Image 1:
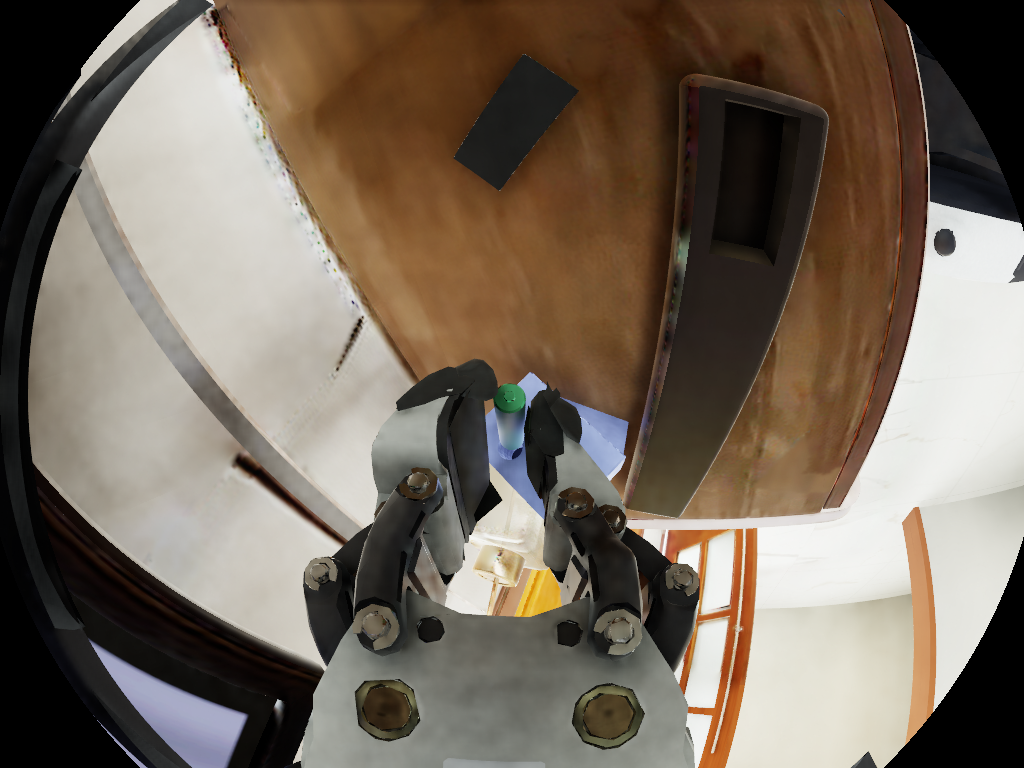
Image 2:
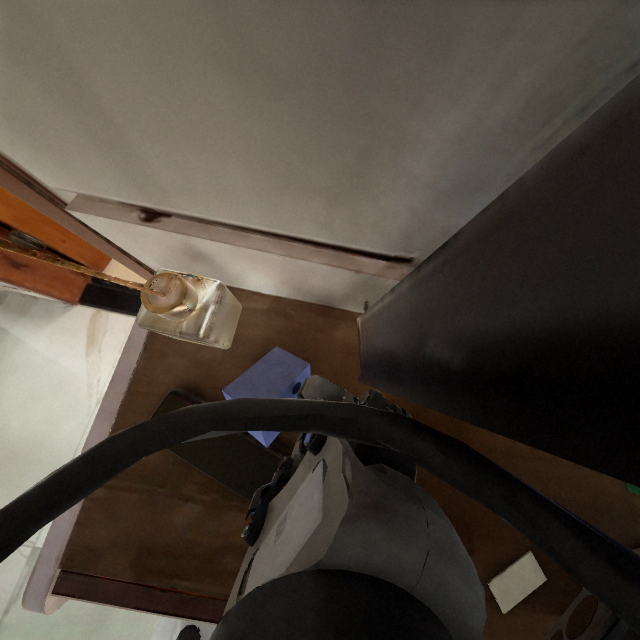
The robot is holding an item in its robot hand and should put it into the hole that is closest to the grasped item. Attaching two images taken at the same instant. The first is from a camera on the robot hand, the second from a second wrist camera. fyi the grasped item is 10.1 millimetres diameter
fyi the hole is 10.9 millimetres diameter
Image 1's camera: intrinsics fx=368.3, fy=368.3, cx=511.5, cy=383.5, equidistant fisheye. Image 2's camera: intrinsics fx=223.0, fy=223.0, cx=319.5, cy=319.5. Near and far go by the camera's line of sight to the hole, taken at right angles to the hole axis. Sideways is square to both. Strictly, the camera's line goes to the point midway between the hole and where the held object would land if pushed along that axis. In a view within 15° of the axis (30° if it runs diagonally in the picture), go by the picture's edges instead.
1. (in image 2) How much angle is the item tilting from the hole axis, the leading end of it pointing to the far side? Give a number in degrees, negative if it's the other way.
-7.5
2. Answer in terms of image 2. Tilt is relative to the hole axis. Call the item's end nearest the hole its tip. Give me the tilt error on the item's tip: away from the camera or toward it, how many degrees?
Toward the camera, 7.5°
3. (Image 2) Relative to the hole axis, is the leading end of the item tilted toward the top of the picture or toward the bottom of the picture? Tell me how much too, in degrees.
Up, 10.2 deg
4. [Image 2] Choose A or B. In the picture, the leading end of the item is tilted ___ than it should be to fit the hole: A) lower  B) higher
B
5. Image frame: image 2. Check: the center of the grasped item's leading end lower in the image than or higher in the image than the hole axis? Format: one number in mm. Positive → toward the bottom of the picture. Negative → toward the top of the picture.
+0.4
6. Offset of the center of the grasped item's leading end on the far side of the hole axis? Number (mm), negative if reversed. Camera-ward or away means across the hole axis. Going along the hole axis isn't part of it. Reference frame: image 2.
+3.3
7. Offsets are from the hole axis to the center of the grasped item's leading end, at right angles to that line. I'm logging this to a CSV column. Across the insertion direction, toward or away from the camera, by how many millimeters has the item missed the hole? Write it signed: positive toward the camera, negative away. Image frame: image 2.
-3.3
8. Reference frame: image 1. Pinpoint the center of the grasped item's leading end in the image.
(511, 438)
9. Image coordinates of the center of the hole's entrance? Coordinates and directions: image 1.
(510, 447)
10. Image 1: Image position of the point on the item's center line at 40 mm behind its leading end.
(509, 402)
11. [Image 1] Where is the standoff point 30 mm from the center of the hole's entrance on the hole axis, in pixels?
(490, 430)
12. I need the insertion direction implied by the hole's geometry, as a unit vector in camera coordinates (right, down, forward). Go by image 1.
[0.22, 0.36, 0.91]
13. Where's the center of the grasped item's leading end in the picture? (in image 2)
(300, 391)
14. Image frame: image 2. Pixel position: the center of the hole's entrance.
(296, 388)
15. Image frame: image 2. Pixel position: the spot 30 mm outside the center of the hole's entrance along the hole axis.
(328, 407)
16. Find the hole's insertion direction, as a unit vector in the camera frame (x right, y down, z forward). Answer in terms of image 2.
[-0.82, -0.33, 0.47]
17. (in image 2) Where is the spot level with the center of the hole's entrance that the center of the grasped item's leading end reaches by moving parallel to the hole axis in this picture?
(297, 389)
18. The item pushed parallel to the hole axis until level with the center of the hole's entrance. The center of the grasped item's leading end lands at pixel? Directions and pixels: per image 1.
(513, 440)
